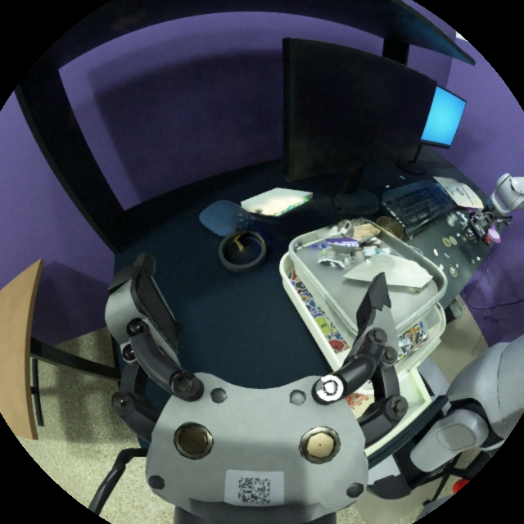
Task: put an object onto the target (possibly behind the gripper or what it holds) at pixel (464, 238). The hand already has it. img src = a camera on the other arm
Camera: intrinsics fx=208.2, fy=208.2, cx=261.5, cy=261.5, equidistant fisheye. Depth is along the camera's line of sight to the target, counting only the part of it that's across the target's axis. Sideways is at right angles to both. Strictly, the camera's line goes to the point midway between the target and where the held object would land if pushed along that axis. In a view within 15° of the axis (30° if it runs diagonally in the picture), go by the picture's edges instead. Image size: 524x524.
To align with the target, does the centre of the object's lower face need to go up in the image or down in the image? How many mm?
Can't tell exactly from this view: probably between 2 mm up and 14 mm down. A closer look or another angle would help.

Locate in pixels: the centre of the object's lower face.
(466, 235)

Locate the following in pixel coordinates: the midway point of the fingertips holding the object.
(465, 235)

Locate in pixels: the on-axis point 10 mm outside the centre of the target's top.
(466, 236)

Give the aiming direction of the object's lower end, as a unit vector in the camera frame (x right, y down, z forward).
[0.01, 0.43, 0.90]

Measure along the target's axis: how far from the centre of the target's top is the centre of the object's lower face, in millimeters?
Unclear from this far: roughly 0 to 17 mm. A closer look would settle it.

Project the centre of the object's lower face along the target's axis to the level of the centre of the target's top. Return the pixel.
(465, 236)
